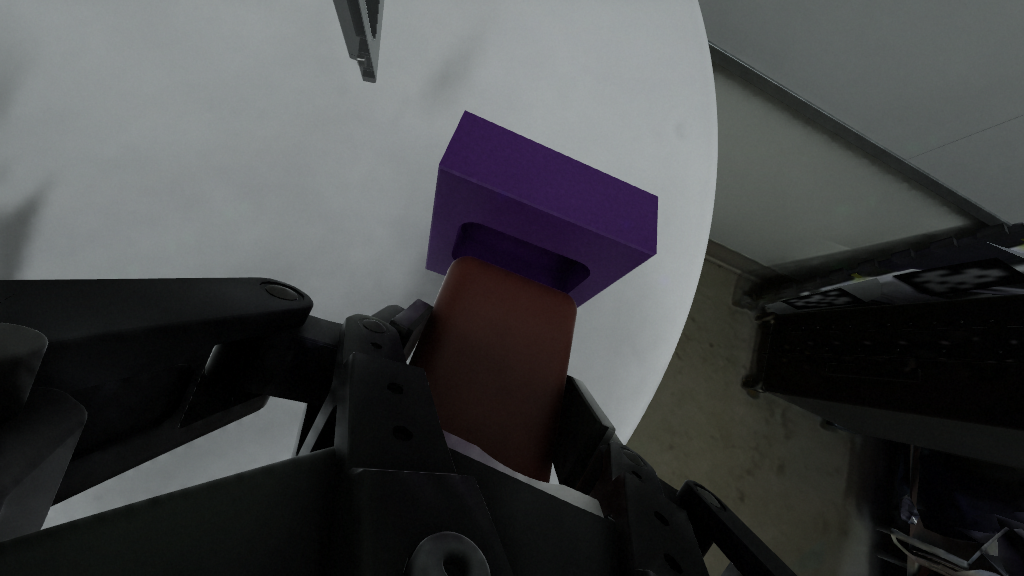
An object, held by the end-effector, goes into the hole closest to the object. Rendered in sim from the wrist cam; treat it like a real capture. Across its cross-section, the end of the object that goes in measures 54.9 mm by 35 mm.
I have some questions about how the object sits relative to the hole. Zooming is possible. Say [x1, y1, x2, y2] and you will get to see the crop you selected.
[340, 170, 690, 520]
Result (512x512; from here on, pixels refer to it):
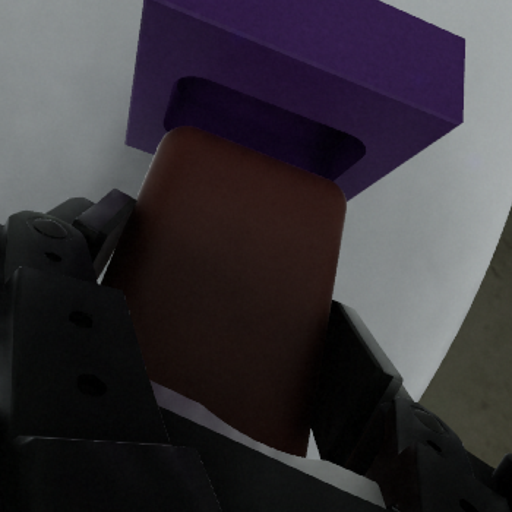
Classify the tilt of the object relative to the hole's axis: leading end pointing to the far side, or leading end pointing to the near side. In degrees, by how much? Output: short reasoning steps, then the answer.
If it were straight, the object would be seen about 63° from end-on
It's seen about 61° from end-on
Its back end leans 63 - 61 = 2° to the near side, so its leading end points to the far side
=> far side, 2°
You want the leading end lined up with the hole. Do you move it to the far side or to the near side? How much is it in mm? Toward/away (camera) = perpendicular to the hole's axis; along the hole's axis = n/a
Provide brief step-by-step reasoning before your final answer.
Leading end at (250, 171), hole at (259, 139)
Gap along the axis ≈ 6.6 mm
Pushed straight in, it lands at (255, 152)
Its miss has a component of 14.1 px to the far side
Scale that way ≈ 1.68 px/mm
Offset = 14.1 / 1.68 = 8.4 mm
=> near side, 8.4 mm
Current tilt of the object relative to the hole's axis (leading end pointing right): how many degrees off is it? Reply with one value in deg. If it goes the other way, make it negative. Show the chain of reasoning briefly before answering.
Leading end at (250, 171)
50 mm back along its center line: (201, 340)
If it were straight, that would be at (205, 342)
The difference has a component of 4.1 px left
At about 4.0 px/mm, that's 4.1 / 4.0 = 1.0 mm
Its back end leans asin(1.0 / 50) = 1° that way, so its leading end points right
=> 1
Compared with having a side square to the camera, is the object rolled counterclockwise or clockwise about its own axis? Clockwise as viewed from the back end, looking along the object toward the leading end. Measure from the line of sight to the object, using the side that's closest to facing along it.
clockwise
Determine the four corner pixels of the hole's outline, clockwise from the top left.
(177, 67), (377, 145), (320, 191), (159, 133)
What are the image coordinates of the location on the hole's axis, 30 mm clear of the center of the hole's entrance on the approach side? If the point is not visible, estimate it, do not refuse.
(234, 234)
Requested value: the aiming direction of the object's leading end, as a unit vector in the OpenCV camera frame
[0.24, -0.84, 0.49]
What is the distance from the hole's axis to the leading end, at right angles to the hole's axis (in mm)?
8.4 mm
